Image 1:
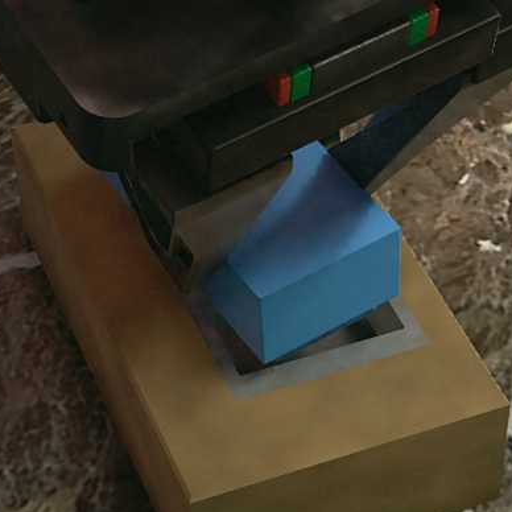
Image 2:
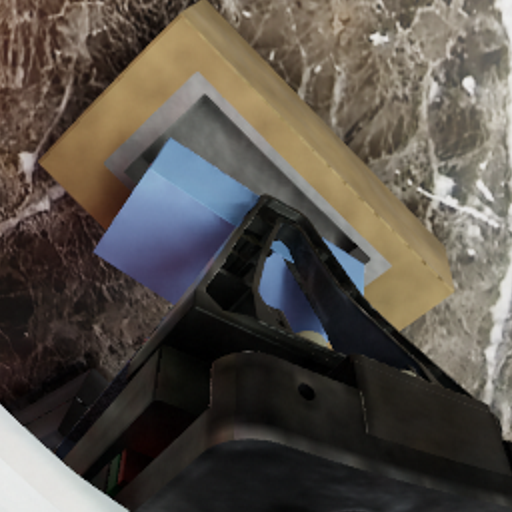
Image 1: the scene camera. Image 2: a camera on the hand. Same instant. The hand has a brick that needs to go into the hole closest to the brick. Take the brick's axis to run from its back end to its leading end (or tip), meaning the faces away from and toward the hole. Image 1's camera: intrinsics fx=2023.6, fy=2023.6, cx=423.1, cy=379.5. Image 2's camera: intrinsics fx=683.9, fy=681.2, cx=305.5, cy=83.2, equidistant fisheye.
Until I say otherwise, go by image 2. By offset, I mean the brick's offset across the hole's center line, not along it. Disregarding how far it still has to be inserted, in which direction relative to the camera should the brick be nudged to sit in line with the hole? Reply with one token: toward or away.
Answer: toward

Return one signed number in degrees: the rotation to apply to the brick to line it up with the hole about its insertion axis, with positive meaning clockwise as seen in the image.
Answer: 11

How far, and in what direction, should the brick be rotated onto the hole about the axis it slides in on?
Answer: 11 degrees clockwise

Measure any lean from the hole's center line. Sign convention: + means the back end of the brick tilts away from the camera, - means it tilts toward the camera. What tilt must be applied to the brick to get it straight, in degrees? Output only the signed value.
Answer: -4

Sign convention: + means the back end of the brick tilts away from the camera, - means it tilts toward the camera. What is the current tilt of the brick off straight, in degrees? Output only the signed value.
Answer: +4
